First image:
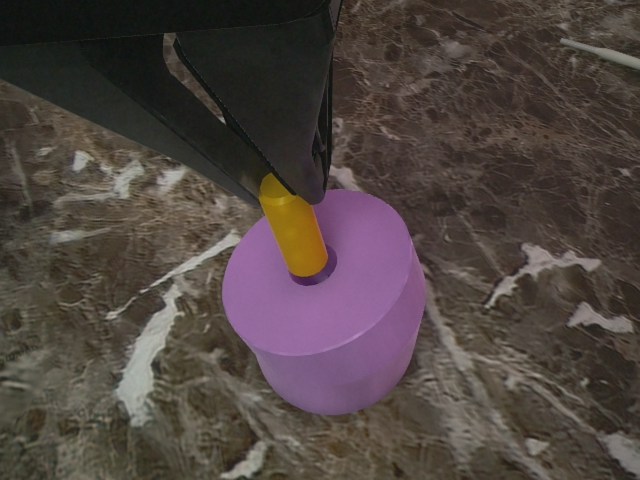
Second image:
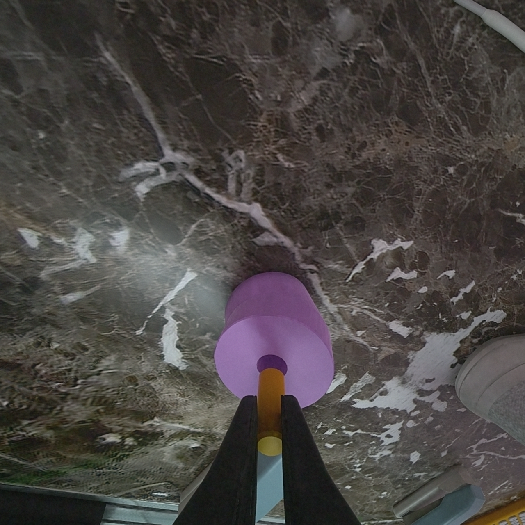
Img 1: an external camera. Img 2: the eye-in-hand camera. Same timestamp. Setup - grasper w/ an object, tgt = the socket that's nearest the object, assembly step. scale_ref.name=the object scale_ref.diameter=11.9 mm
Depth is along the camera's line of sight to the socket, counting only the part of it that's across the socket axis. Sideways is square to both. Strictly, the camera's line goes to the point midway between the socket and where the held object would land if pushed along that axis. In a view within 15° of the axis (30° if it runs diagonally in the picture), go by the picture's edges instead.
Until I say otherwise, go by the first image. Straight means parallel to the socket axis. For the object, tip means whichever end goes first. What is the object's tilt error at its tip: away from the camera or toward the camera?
The tip is off by 3° away from the camera.
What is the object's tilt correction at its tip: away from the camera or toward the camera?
The tip needs 3° toward the camera.
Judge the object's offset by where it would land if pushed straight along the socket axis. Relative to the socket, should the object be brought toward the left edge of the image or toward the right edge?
It should be brought toward the right edge.
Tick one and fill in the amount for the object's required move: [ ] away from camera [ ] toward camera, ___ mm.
Away from camera, 1.7 mm
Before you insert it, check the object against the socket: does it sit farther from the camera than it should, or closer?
Closer
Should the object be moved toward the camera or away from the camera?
away from the camera
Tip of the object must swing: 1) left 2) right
2
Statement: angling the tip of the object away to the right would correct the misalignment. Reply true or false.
true
